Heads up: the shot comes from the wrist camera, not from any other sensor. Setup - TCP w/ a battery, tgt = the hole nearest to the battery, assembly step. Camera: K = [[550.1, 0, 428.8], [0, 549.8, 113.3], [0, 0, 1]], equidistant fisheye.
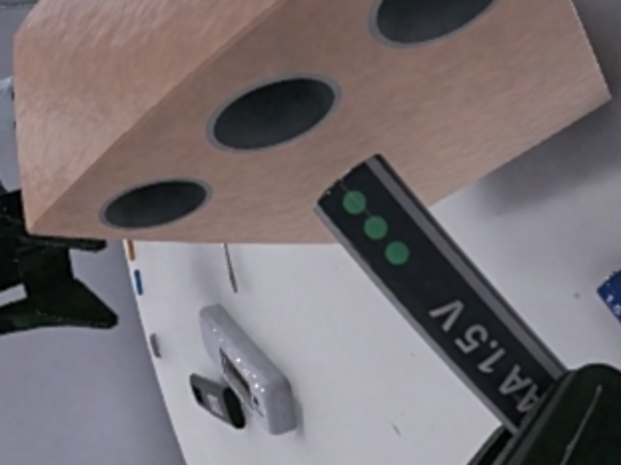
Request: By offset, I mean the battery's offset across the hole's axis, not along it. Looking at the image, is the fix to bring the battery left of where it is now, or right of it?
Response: The fix is to bring it left.
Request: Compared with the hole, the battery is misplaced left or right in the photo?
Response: Right
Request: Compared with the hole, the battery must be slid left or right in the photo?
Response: Left
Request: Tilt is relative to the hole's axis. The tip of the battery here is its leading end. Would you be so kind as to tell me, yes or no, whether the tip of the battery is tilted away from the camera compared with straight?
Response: No
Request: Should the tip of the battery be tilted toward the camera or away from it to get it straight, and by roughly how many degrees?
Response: Away from the camera, 11°
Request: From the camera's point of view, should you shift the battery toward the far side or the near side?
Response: The far side
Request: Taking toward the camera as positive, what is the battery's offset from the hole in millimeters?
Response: 1.4 mm
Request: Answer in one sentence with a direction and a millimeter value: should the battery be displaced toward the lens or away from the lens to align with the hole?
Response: It should be displaced 1.4 mm away from the lens.
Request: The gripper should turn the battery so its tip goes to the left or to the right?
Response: So the tip goes to the right.
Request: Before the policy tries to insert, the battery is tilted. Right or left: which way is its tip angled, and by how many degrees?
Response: Left, 17 degrees
